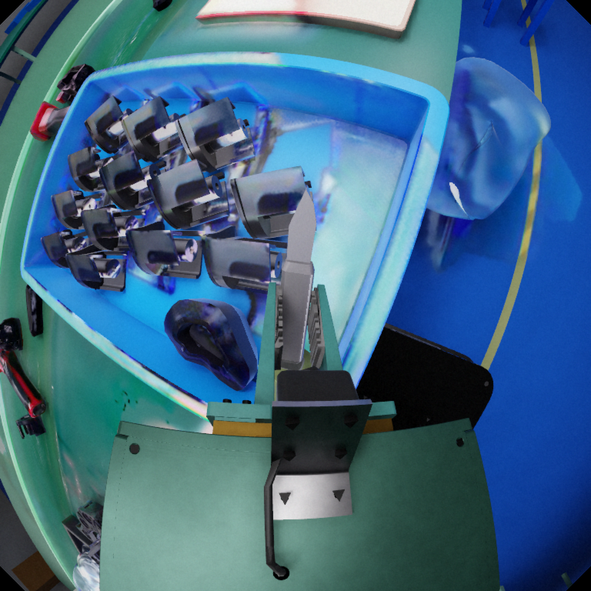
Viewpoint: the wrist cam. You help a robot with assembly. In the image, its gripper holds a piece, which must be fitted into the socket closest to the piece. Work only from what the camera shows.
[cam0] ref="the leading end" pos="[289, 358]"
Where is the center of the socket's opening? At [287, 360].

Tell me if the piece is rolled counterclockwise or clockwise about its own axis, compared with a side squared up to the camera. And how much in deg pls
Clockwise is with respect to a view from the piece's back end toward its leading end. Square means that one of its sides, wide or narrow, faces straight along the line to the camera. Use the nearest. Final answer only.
6° clockwise
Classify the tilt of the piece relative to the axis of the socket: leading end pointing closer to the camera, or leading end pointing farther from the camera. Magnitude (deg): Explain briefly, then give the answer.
If it were straight, the piece would be seen about 41° from end-on
It's seen about 44° from end-on
Its back end leans 44 - 41 = 3° farther from the camera, so its leading end points closer to the camera
Final answer: 3° closer
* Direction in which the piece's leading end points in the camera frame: [-0.08, 0.84, 0.54]
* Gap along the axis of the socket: 3.1 mm
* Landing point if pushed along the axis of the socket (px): [289, 361]
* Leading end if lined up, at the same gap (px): [287, 357]
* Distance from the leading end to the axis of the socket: 1.8 mm
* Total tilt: 3°
